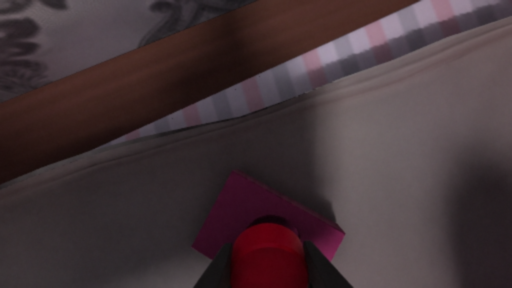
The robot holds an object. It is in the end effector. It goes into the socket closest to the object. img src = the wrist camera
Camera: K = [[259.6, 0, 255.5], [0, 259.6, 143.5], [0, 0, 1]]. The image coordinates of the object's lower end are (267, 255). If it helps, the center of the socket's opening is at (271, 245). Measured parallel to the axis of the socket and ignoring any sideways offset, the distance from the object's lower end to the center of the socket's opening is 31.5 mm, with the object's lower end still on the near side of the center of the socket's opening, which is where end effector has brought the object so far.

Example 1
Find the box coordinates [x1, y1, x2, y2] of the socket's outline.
[242, 215, 301, 275]

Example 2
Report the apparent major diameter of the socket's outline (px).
62 px

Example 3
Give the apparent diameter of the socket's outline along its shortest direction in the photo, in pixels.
59 px

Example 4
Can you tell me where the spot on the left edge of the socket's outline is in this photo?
(242, 240)

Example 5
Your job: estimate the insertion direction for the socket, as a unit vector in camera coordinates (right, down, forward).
[0.10, 0.05, 0.99]

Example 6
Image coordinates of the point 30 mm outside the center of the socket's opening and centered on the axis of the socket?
(268, 269)

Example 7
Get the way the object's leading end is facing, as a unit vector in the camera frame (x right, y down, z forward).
[0.01, -0.24, 0.97]

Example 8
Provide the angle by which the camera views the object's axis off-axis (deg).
37.2 degrees

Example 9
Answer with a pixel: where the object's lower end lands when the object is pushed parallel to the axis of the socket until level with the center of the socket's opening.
(270, 233)

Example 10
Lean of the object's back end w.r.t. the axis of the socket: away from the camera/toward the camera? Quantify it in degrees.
Away, 16.4 degrees

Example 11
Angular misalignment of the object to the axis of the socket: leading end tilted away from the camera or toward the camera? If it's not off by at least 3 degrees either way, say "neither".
Toward

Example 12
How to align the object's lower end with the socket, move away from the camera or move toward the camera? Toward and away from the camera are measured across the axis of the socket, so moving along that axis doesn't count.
Away

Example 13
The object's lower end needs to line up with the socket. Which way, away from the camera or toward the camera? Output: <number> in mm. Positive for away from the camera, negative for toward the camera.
6.1

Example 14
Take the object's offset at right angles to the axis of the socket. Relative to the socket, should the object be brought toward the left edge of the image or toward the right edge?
It should be brought toward the right edge.

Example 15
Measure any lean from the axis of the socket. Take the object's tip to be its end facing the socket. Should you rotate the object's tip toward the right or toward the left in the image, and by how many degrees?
Toward the right, 7.0°
